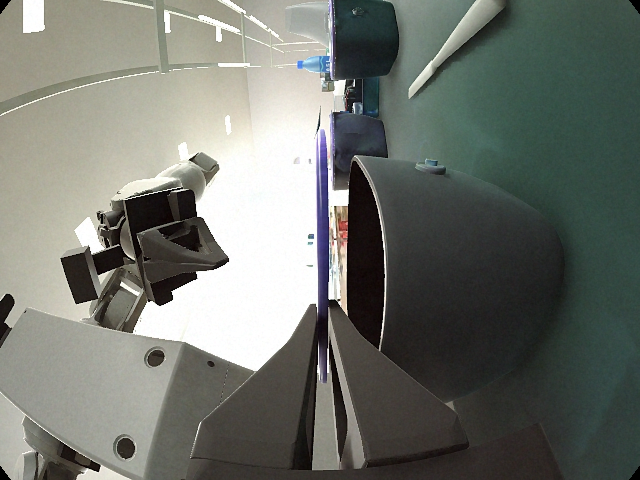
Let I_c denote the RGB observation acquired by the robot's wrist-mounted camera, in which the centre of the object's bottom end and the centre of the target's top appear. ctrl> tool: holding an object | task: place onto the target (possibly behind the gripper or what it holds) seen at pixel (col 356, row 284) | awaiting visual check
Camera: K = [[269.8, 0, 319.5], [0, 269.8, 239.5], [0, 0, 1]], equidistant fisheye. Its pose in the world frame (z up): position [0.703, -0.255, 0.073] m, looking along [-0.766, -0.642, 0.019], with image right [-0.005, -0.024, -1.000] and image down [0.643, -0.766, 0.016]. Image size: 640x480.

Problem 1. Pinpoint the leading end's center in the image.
(325, 248)

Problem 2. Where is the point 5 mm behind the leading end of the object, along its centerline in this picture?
(317, 248)

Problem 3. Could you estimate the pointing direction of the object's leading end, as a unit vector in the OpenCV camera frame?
[1.00, -0.01, 0.00]

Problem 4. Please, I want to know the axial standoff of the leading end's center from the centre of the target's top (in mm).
18.3 mm

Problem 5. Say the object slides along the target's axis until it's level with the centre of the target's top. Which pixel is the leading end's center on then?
(354, 248)

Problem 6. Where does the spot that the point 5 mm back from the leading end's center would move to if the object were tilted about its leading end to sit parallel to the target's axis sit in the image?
(317, 248)

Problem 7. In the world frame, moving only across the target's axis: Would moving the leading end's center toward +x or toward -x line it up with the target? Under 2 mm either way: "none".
+x

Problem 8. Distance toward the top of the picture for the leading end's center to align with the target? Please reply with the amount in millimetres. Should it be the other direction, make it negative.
-21.9

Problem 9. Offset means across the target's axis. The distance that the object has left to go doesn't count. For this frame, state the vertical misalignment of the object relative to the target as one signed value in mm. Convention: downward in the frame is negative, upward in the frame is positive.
+21.9 mm

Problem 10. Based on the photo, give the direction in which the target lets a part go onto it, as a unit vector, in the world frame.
[0.00, 0.00, -1.00]

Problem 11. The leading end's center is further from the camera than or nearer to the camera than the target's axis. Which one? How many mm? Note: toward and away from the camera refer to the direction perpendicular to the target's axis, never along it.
Unclear from this view: somewhere between 6.0 mm nearer and 14.0 mm further. I'd look again from closer, or from another side.

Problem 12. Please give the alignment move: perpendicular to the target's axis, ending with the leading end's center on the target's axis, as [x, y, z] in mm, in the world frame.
[19.9, -11.1, 0.0]

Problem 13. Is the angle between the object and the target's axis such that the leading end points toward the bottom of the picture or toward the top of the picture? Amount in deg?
down, 0.5°

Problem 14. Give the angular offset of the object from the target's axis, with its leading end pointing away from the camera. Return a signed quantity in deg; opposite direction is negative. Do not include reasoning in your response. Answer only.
1.1

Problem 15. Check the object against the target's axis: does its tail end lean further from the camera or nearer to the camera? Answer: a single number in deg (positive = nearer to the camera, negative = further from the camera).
1.1
